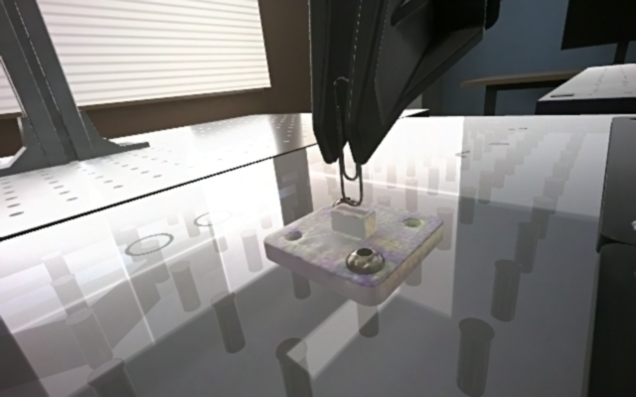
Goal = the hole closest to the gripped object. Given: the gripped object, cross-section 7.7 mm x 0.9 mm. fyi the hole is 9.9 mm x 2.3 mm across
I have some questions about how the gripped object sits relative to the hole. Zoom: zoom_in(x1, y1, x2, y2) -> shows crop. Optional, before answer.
zoom_in(290, 110, 410, 230)
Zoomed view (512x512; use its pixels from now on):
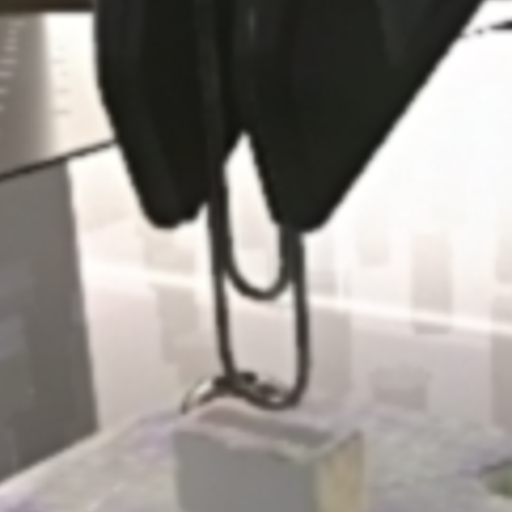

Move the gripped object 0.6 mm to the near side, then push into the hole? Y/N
No. Twist the gripped object 3° counterclockwise, as seen from its upper end. Then make that move, and guide it straight in.

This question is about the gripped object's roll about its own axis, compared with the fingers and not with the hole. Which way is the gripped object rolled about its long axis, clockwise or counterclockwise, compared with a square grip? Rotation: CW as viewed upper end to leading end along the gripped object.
clockwise

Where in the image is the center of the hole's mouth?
(263, 426)

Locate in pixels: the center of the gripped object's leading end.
(267, 410)

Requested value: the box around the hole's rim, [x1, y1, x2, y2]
[196, 407, 334, 447]

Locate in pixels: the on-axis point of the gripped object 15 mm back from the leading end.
(250, 193)

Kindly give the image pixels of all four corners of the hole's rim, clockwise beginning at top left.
(196, 418), (216, 407), (334, 435), (314, 447)

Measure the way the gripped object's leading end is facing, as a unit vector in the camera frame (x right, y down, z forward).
[0.11, 0.93, 0.35]

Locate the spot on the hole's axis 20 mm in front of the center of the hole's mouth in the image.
(242, 130)

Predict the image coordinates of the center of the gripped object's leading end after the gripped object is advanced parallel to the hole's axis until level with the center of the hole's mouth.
(268, 422)

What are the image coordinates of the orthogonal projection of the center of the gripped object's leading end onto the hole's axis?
(262, 414)
